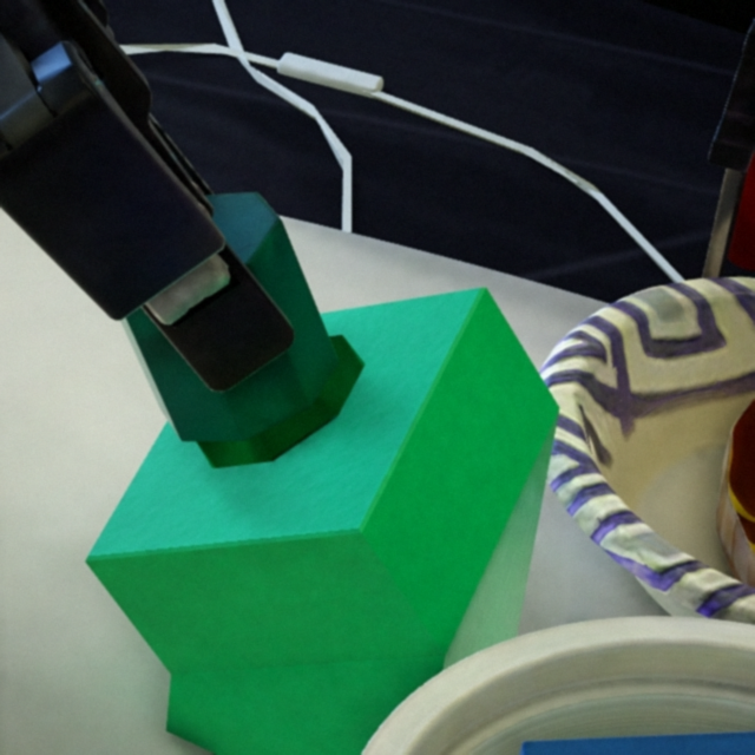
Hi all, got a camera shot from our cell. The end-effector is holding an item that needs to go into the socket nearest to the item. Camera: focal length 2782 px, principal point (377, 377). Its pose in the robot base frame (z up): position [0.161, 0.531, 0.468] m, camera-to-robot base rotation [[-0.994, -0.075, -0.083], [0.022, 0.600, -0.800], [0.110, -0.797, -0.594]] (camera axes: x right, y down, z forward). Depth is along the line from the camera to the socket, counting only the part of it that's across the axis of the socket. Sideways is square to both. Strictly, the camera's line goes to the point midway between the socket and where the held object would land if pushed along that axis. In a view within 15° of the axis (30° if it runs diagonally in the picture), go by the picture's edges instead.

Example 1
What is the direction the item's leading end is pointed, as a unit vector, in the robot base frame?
[-0.41, 0.06, -0.91]

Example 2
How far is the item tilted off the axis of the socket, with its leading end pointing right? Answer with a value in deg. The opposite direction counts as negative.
-10

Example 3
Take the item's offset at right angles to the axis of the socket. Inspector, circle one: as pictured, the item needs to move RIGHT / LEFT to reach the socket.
Right

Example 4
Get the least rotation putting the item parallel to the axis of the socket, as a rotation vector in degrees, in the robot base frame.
[-1, 10, 1]
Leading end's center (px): (250, 387)
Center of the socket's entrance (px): (278, 400)
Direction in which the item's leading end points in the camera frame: [0.31, 0.79, 0.52]
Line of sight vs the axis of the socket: 60°
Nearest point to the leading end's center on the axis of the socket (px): (264, 381)
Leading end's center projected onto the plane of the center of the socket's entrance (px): (263, 407)
